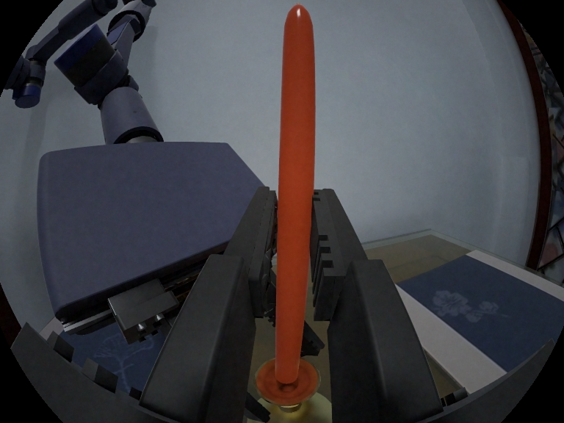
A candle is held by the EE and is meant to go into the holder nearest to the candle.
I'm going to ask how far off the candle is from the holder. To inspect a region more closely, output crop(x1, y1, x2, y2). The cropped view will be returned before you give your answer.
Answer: crop(230, 303, 350, 423)
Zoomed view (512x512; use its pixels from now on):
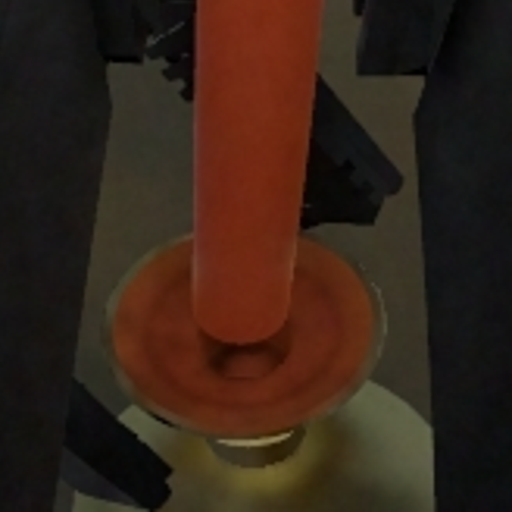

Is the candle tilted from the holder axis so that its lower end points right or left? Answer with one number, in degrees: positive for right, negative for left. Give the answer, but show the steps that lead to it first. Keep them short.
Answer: Lower end at (240, 310)
30 mm back along its center line: (250, 159)
If it were straight, that would be at (222, 157)
The difference has a component of 27.2 px right
At about 9.8 px/mm, that's 27.2 / 9.8 = 2.8 mm
Its back end leans asin(2.8 / 30) = 5° that way, so its lower end points left
Final answer: -5
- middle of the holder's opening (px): (242, 320)
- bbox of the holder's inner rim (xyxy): [117, 231, 368, 422]
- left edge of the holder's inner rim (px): (117, 328)
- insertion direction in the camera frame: [0.07, 0.98, 0.20]
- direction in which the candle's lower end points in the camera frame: [-0.02, 0.98, 0.21]
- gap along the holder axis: 1.4 mm
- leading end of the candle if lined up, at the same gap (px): (241, 314)
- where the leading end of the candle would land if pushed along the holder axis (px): (240, 316)
